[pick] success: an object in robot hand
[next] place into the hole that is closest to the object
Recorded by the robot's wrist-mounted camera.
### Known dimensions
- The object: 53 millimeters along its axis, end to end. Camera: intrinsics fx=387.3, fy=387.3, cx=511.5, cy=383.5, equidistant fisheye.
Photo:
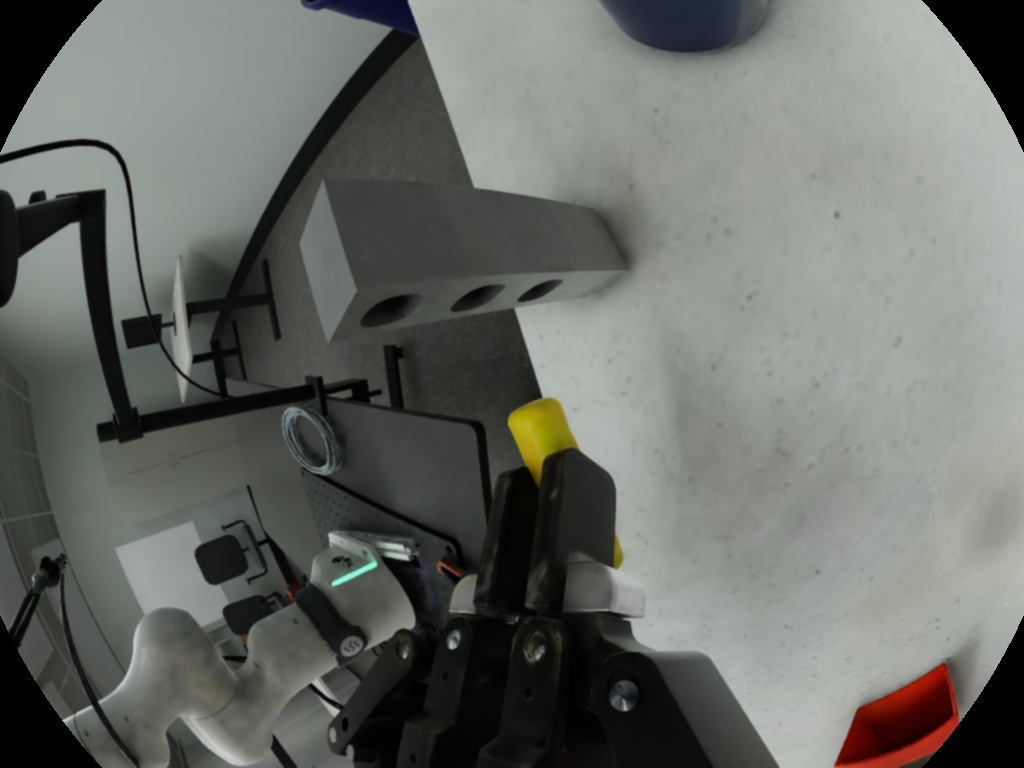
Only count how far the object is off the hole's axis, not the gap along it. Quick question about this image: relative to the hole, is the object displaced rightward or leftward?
It's displaced rightward.

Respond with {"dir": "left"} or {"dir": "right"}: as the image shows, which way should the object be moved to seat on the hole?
{"dir": "left"}

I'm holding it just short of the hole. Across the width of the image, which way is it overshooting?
To the right.

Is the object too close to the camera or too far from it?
Too close

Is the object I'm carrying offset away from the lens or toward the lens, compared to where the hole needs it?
It's offset toward the lens.

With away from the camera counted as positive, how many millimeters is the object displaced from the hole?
-3.5 mm

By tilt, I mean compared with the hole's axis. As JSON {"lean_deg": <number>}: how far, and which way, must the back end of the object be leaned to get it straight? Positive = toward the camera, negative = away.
{"lean_deg": 5}

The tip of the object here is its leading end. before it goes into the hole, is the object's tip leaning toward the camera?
yes

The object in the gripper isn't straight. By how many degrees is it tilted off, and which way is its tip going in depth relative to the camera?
5°, tip toward the camera
